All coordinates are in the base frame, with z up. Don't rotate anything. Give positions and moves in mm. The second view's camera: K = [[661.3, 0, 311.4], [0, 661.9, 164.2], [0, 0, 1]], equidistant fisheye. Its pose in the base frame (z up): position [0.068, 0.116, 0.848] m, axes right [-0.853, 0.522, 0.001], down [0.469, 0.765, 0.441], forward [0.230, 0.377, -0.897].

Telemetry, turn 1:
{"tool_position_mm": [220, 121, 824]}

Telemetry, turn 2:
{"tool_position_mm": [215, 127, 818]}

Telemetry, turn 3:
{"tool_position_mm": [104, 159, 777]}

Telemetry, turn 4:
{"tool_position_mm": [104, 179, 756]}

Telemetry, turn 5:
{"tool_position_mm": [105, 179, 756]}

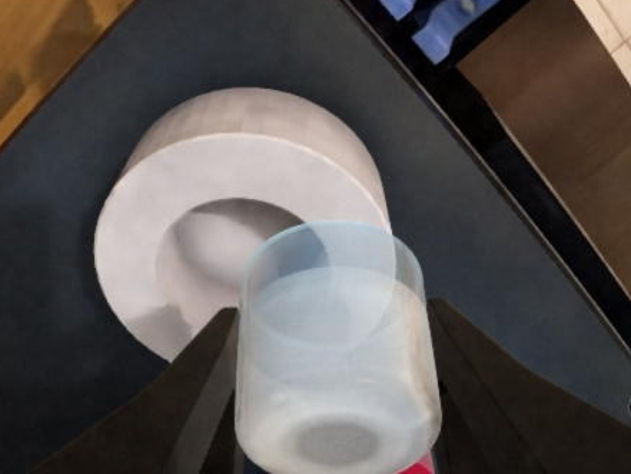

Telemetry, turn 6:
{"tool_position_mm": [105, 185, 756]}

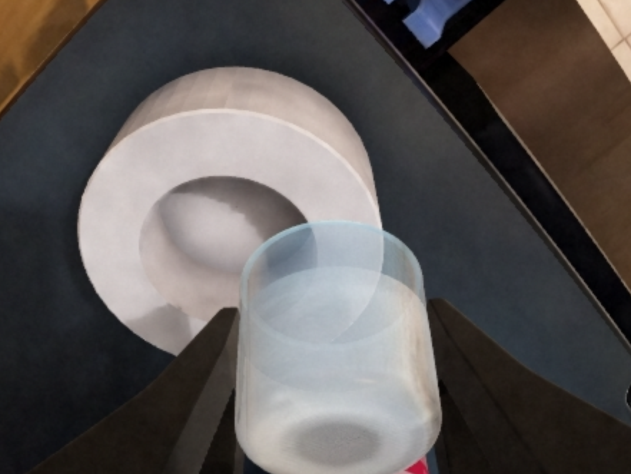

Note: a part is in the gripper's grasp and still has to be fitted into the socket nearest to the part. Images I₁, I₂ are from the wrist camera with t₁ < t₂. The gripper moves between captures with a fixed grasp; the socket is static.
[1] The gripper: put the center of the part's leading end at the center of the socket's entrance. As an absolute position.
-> [125, 175, 742]

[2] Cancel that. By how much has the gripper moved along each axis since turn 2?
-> [-110, 58, -62]

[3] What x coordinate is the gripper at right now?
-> 105
